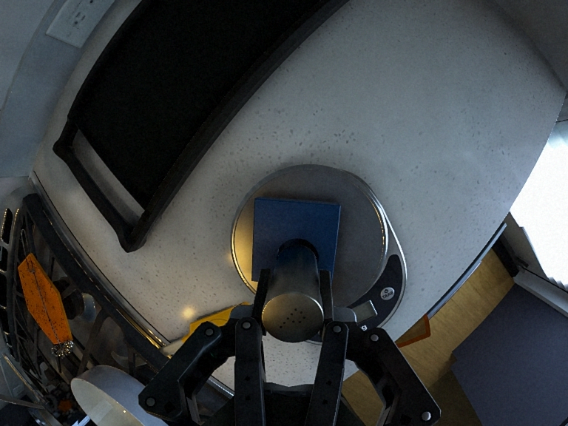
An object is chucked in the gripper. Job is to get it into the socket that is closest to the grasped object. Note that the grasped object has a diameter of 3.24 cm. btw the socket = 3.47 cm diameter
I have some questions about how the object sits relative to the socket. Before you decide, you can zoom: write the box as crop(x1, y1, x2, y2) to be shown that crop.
crop(230, 200, 350, 320)
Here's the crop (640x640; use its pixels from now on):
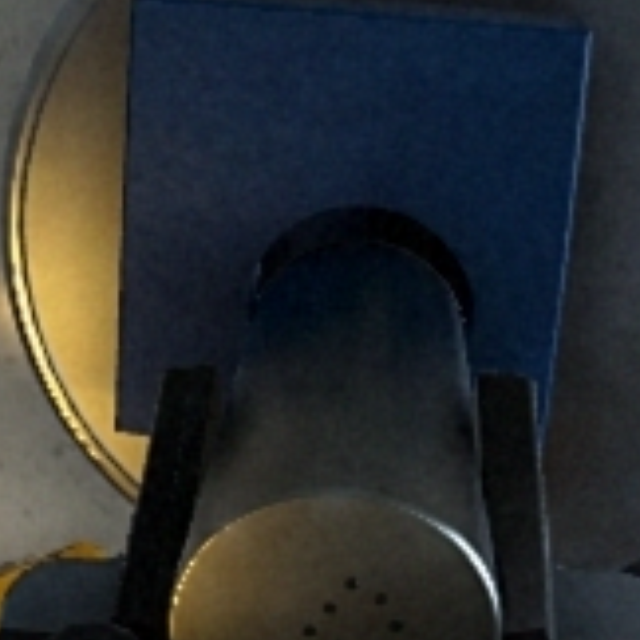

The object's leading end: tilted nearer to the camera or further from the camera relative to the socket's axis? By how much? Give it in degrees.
0°

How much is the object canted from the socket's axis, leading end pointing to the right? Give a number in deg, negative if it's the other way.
-3

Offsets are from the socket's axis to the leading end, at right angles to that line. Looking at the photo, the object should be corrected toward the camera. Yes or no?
Yes

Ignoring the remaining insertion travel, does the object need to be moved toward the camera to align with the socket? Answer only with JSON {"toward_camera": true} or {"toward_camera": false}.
{"toward_camera": true}
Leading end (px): (356, 340)
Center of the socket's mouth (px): (359, 315)
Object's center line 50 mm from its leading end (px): (345, 490)
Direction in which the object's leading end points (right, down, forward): [0.07, -0.16, 0.98]
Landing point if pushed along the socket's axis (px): (359, 330)
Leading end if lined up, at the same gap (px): (357, 324)
